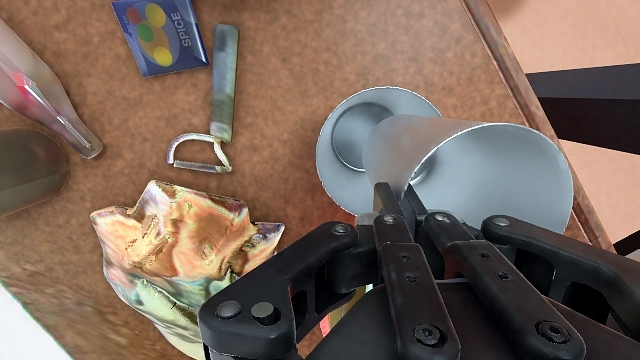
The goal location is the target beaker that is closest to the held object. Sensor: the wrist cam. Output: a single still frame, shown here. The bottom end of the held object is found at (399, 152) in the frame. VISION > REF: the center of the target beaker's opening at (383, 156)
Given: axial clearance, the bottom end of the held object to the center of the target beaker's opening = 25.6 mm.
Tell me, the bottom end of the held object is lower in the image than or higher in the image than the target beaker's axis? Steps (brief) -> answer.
Leading end at (399, 152), target beaker at (383, 156)
Gap along the axis ≈ 25.6 mm
Pushed straight in, it lands at (392, 147)
Its miss has a component of 8.8 px toward the top of the picture
Scale that way ≈ 1.21 px/mm
Offset = 8.8 / 1.21 = 7.3 mm
So: Higher

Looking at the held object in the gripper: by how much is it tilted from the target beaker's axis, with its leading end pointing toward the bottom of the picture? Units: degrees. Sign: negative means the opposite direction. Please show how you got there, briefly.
Leading end at (399, 152)
50 mm back along its center line: (424, 171)
If it were straight, that would be at (416, 166)
The difference has a component of 5.4 px toward the bottom of the picture
At about 1.6 px/mm, that's 5.4 / 1.6 = 3.4 mm
Its tail end leans asin(3.4 / 50) = 4° that way, so its leading end points toward the top of the picture
So: -4

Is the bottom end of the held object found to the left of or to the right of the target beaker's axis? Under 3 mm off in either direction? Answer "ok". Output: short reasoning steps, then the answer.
Leading end at (399, 152), target beaker at (383, 156)
Gap along the axis ≈ 25.6 mm
Pushed straight in, it lands at (392, 147)
Its miss has a component of 8.8 px right
Scale that way ≈ 1.22 px/mm
Offset = 8.8 / 1.22 = 7.2 mm
So: Right

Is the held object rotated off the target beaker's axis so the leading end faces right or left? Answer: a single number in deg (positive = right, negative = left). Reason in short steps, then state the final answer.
Leading end at (399, 152)
50 mm back along its center line: (424, 171)
If it were straight, that would be at (416, 166)
The difference has a component of 9.5 px right
At about 1.63 px/mm, that's 9.5 / 1.63 = 5.8 mm
Its tail end leans asin(5.8 / 50) = 7° that way, so its leading end points left
So: -7
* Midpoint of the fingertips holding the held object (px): (390, 200)
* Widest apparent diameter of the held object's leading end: 76 px
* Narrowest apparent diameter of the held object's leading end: 69 px
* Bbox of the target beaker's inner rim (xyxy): [317, 88, 450, 219]
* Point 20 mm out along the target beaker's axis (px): (387, 161)
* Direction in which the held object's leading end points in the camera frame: [-0.11, -0.30, 0.95]
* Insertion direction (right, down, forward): [0.01, -0.23, 0.97]
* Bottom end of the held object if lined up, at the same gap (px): (389, 162)
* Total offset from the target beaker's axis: 10.3 mm
